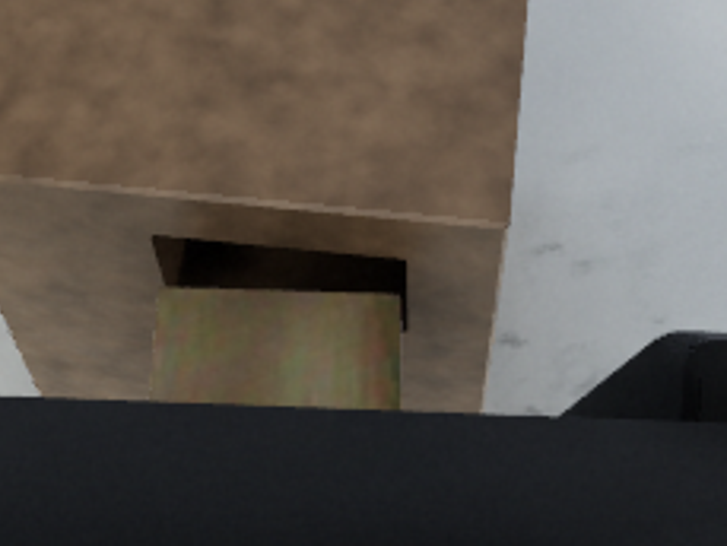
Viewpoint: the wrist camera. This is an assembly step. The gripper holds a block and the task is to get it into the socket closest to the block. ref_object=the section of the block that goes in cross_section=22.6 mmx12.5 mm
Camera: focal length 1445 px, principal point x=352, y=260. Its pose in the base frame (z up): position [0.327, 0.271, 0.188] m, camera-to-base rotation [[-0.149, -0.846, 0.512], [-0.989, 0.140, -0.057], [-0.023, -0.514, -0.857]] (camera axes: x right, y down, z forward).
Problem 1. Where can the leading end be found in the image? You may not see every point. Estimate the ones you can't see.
x=280, y=316
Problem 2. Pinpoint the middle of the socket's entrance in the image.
x=283, y=285
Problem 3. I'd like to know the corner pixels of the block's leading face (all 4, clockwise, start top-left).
x=157, y=284, x=403, y=292, x=393, y=346, x=166, y=339
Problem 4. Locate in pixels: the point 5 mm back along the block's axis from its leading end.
x=278, y=365
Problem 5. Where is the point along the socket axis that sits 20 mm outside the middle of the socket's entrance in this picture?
x=250, y=476
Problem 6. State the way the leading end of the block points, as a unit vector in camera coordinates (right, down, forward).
[0.01, -0.89, 0.45]
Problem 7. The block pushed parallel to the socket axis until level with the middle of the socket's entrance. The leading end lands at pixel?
x=286, y=285
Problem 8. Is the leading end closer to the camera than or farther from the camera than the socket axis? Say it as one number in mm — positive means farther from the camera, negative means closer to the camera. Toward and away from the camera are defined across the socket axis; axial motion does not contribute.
-0.1
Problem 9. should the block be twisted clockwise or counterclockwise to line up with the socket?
counterclockwise
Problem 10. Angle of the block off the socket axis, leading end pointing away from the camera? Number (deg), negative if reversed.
-3
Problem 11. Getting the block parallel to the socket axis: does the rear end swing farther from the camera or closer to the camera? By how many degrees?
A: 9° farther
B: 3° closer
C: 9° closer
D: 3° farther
B
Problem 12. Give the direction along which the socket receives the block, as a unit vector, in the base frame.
[0.96, -0.27, 0.00]
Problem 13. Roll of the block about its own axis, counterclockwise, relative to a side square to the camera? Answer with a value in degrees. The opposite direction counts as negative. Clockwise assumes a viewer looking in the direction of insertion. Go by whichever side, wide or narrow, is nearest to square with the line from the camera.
1
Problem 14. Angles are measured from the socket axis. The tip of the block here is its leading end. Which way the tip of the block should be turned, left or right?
It should be turned to the right.
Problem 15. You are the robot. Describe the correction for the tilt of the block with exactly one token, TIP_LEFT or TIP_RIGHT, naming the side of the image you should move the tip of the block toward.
TIP_RIGHT
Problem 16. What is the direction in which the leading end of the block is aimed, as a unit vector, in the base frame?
[0.98, -0.16, 0.07]
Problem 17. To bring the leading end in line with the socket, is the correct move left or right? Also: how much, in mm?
Left, 0.2 mm
